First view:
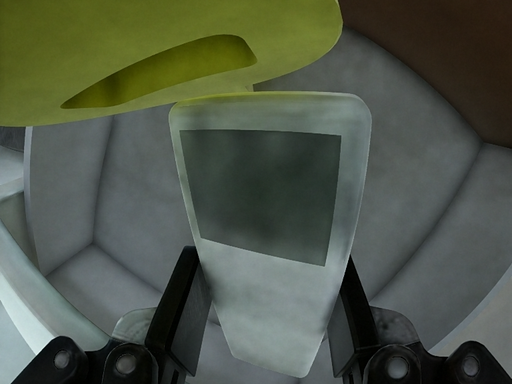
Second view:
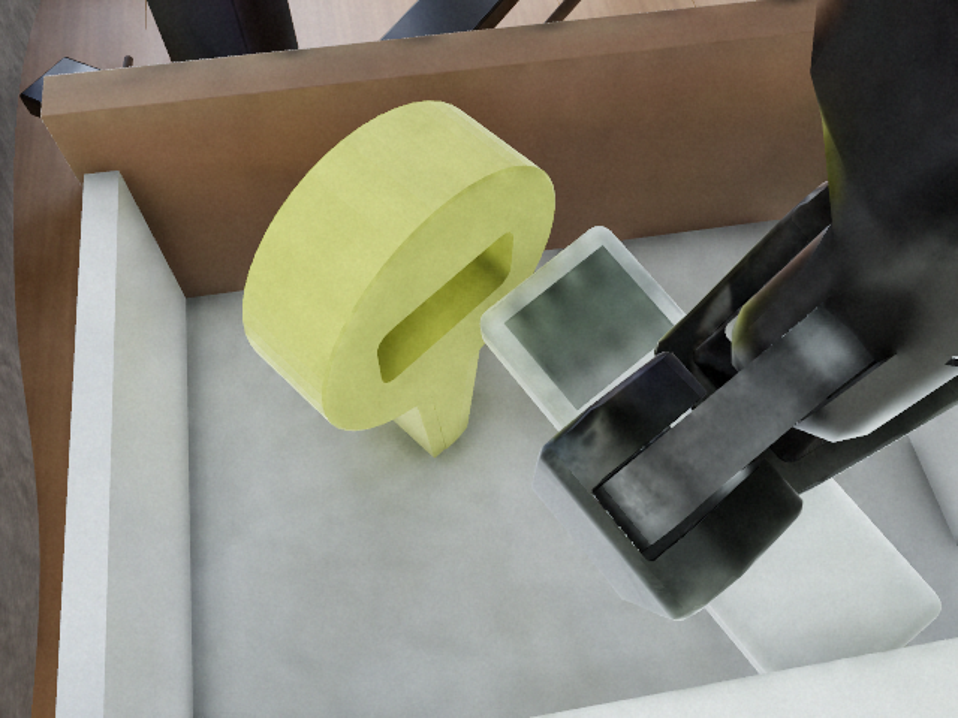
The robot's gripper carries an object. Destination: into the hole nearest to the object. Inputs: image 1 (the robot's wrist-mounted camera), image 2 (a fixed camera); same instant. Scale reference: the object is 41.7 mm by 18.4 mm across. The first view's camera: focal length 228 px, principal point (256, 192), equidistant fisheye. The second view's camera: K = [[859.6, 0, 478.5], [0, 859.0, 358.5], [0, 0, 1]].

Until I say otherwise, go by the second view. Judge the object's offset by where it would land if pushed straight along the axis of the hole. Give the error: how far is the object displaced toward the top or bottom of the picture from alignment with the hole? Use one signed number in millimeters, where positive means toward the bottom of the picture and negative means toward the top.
-20.2 mm
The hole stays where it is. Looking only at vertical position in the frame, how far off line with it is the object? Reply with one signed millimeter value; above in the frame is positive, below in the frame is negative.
+20.2 mm
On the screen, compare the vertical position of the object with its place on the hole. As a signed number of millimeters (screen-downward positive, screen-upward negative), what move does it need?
+20.2 mm
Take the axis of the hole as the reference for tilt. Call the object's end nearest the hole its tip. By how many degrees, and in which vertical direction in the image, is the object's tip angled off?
10° up
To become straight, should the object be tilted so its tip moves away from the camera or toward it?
It should be tilted so its tip moves away from the camera.
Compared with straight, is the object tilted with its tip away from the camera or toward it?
It's tilted with its tip toward the camera.
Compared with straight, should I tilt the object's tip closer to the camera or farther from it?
Farther from the camera.
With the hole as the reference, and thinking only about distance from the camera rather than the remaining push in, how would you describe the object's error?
Further from the camera than the target
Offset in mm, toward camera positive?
-13.8 mm
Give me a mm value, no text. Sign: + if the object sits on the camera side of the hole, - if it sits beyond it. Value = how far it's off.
-13.8
